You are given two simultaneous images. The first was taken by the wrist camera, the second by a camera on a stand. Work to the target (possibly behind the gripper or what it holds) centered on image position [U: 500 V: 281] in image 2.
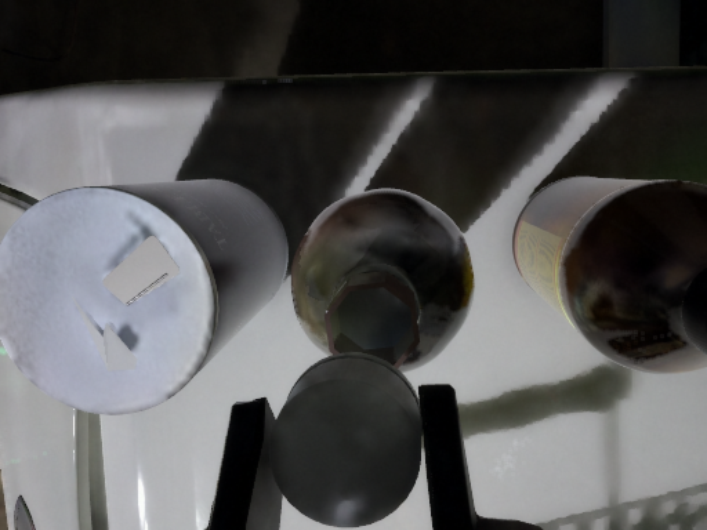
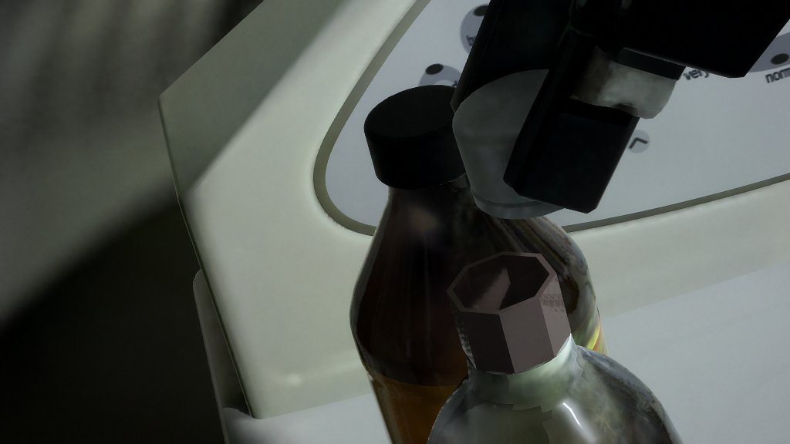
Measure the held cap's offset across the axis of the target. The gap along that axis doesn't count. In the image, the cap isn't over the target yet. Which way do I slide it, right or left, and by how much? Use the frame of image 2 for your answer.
Left, 14.5 mm

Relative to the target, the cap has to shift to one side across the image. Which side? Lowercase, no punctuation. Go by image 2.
left

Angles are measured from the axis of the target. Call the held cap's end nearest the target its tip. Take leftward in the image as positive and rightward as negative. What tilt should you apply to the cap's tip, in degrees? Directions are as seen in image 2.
4°

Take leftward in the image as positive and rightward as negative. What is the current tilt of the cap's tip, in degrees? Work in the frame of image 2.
-4°

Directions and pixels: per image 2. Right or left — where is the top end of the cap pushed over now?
It is pushed over to the left.

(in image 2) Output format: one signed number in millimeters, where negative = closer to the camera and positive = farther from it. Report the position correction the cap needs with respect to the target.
1.3

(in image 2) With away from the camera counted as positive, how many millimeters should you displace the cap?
1.3 mm

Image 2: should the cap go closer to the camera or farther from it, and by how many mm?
farther from the camera, 1.3 mm
